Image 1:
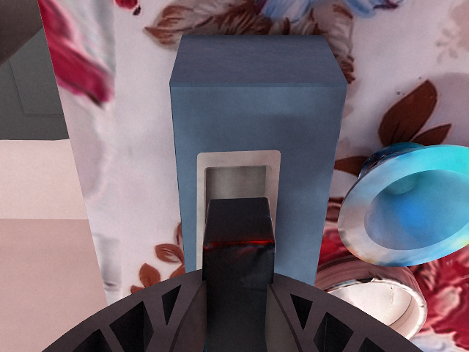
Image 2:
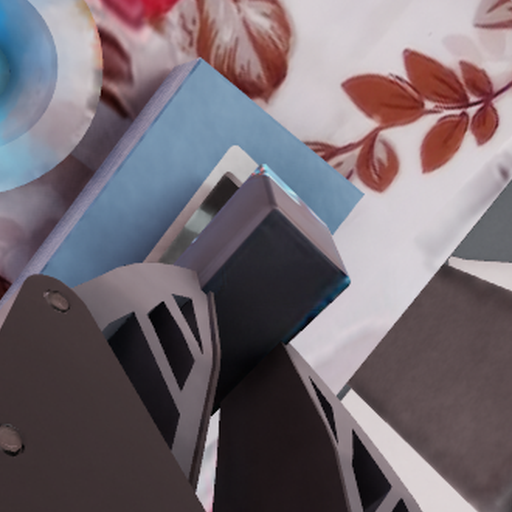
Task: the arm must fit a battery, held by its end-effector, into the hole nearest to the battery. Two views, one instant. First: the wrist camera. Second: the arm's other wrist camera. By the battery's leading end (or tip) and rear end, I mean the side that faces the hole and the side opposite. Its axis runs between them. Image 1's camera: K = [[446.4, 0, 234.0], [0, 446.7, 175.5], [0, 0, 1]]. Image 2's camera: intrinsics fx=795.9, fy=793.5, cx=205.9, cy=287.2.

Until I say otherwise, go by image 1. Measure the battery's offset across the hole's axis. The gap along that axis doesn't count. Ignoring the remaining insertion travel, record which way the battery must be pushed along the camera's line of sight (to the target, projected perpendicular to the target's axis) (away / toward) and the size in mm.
Toward, 6 mm
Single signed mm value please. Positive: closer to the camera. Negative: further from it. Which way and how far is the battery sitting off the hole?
-6
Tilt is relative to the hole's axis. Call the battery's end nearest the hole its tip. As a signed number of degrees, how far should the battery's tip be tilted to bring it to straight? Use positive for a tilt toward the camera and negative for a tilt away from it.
+15°
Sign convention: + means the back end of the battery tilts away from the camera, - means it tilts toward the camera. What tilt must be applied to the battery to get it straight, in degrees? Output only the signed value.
+15
